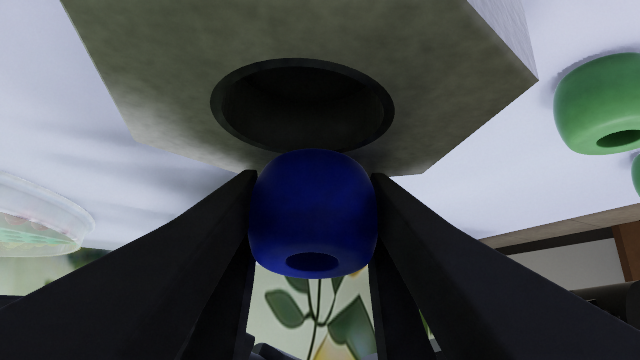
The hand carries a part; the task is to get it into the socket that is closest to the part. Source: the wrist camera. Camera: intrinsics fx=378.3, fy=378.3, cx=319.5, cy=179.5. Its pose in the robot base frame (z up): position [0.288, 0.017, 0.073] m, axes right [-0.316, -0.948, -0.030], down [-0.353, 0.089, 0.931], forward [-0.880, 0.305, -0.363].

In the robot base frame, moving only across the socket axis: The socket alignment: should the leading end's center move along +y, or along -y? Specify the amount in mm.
-y, 5 mm
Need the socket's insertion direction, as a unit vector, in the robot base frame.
[0.00, 0.00, -1.00]
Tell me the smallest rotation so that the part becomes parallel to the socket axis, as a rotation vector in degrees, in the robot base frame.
[-4, -11, 0]
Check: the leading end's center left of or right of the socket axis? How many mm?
right, 3 mm
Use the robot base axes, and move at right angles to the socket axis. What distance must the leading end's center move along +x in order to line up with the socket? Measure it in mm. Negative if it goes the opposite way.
+20
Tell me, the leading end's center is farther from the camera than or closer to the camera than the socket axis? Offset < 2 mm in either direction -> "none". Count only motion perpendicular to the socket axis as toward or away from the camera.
farther
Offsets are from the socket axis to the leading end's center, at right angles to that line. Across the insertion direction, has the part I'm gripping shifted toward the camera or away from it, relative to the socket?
It has shifted away from the camera.
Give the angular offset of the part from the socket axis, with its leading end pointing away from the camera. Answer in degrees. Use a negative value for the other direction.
+11
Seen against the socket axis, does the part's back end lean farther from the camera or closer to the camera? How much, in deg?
closer, 11 degrees
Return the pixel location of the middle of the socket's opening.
[302, 117]
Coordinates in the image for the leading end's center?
[314, 176]
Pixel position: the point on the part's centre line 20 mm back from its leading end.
[312, 257]
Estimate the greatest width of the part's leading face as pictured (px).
106 px
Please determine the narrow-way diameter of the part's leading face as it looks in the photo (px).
58 px
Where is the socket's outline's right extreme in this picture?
[382, 121]
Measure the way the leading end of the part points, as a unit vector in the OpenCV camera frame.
[0.01, -0.84, 0.54]
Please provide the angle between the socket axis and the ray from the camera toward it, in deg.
59 degrees
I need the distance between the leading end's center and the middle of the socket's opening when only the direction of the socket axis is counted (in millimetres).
4 mm
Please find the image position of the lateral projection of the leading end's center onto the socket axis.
[302, 134]
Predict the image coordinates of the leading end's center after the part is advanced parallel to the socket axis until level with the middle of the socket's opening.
[314, 162]
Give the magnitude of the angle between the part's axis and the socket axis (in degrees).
11 degrees
